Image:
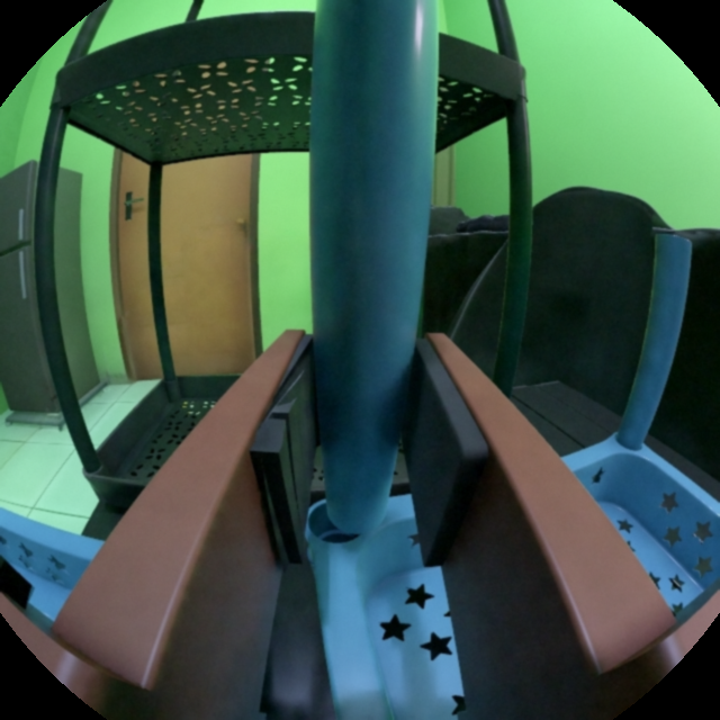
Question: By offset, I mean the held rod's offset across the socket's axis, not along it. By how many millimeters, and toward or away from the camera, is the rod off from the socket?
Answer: 5.3 mm toward the camera.
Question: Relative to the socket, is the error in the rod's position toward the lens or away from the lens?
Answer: Toward the lens
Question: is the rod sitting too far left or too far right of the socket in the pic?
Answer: too far right
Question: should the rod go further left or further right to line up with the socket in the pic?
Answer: further left
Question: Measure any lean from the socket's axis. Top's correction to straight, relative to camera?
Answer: 8° away from the camera.
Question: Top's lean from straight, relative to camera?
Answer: 8° toward the camera.
